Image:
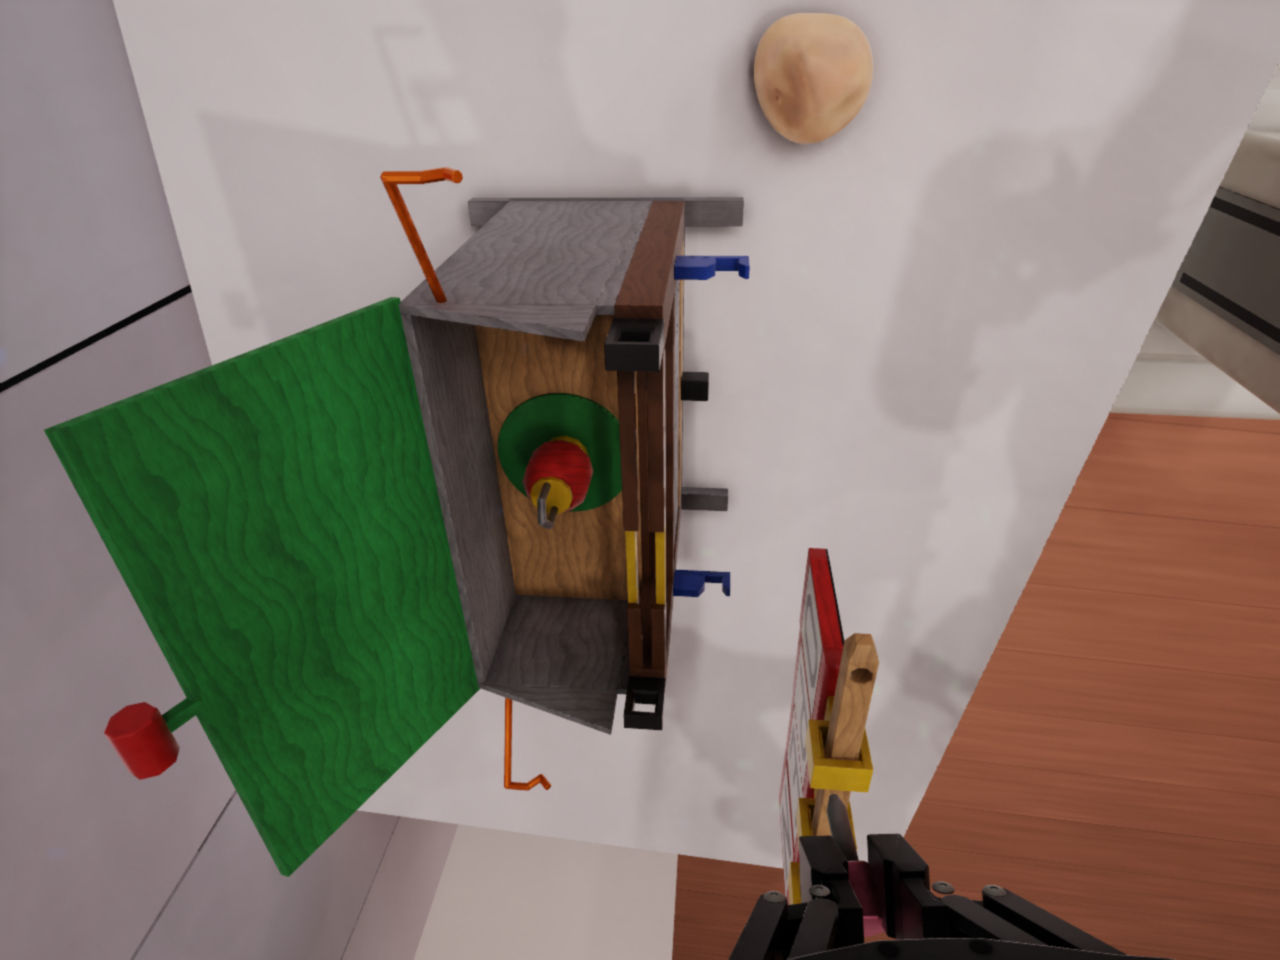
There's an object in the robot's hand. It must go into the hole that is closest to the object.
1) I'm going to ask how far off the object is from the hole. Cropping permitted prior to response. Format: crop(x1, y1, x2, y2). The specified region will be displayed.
crop(630, 630, 960, 960)
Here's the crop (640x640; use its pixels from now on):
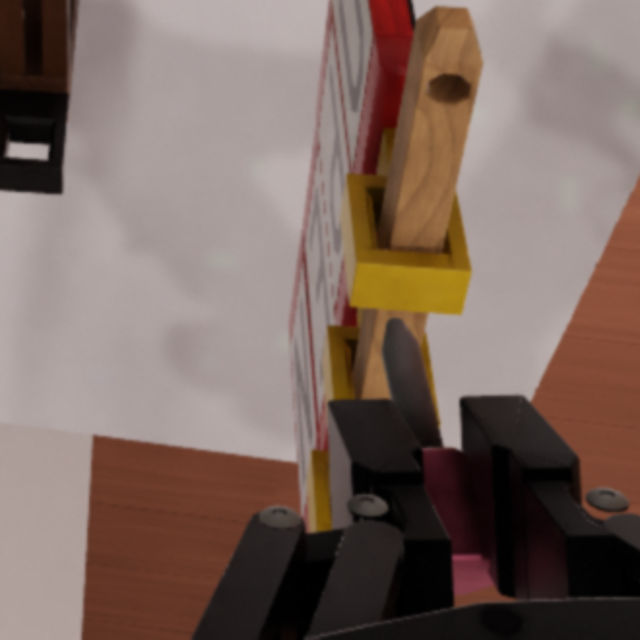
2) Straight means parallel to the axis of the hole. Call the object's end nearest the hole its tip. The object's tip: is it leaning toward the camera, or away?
toward
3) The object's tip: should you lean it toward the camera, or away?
away
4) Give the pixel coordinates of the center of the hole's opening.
(448,89)
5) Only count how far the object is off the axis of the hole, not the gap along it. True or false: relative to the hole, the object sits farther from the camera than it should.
True
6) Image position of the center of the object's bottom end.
(394,320)
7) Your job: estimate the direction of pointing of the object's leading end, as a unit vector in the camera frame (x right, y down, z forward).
[-0.02, -0.66, 0.75]
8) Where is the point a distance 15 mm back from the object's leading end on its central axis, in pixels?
(419,433)
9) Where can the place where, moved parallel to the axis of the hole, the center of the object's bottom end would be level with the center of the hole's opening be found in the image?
(366,119)
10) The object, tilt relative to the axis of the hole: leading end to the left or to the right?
Left
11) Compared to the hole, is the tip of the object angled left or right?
Left.
